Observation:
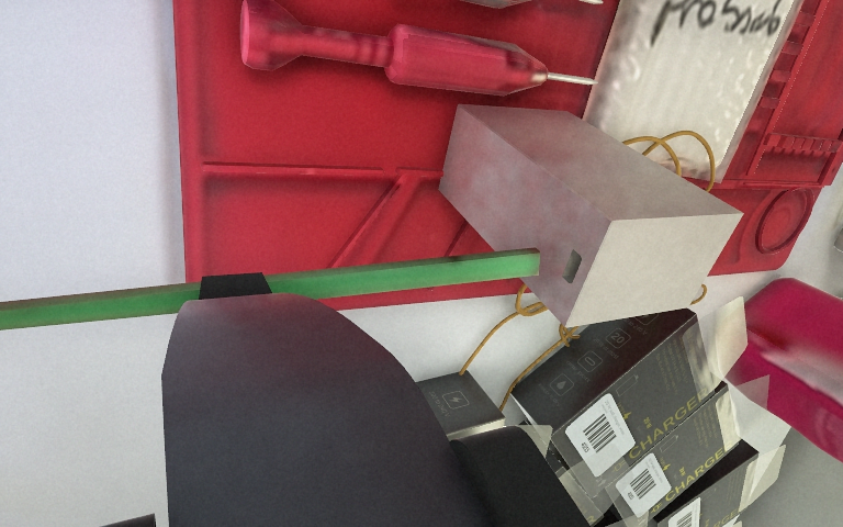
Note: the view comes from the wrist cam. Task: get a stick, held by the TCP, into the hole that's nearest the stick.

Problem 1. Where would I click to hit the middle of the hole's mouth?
(572, 267)

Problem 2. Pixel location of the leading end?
(539, 262)

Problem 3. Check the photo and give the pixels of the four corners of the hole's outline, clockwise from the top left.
(572, 248), (583, 257), (571, 285), (561, 276)

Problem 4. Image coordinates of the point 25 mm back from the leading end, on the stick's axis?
(452, 271)

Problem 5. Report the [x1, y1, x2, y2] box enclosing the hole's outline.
[561, 248, 583, 285]

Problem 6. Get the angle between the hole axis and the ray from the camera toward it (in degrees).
48

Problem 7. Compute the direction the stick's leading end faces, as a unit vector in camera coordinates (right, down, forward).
[0.90, -0.08, 0.43]

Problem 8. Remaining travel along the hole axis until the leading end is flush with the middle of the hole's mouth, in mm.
5.3 mm

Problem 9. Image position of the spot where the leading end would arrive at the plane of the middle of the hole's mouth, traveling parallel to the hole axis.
(556, 261)

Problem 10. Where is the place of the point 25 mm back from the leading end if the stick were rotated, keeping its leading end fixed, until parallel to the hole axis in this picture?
(452, 271)

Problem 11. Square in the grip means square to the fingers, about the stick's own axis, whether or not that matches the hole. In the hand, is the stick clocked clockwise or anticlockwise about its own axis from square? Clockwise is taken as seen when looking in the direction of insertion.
anticlockwise

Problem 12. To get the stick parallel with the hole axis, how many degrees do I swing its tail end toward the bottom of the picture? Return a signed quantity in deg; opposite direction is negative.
0

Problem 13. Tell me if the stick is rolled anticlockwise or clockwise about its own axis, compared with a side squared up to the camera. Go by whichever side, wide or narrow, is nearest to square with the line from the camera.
clockwise

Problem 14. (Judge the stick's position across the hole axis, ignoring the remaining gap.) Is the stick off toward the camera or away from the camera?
away from the camera

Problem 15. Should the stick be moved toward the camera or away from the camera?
toward the camera

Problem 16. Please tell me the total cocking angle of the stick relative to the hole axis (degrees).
0
